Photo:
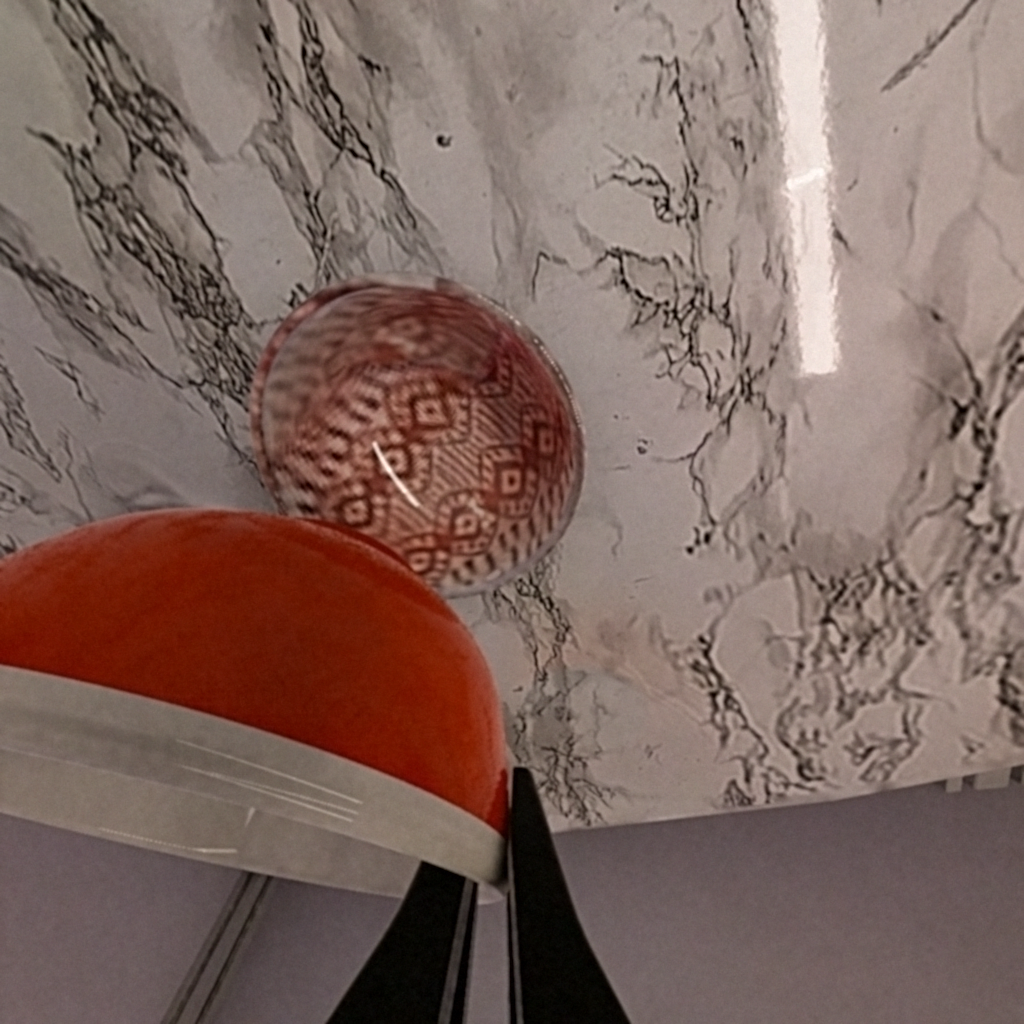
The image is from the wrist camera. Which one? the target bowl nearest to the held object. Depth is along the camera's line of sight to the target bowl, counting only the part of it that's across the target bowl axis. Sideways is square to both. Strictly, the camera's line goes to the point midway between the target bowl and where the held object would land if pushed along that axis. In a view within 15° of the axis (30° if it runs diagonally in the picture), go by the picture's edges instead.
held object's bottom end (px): (339, 582)
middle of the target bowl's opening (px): (415, 466)
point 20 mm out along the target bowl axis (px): (396, 488)
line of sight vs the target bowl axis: 27°
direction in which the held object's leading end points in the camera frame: [0.13, -0.68, 0.72]
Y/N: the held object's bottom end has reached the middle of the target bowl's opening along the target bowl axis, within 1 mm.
no
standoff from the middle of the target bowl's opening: 40.8 mm
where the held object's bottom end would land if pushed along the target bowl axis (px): (387, 517)
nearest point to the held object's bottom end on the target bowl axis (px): (370, 520)
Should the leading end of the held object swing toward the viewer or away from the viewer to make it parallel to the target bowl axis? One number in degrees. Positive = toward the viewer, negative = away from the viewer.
-14
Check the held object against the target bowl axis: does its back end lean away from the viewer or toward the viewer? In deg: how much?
14° away
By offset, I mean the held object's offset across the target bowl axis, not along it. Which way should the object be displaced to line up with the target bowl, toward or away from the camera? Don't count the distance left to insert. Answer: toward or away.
toward
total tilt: 16°
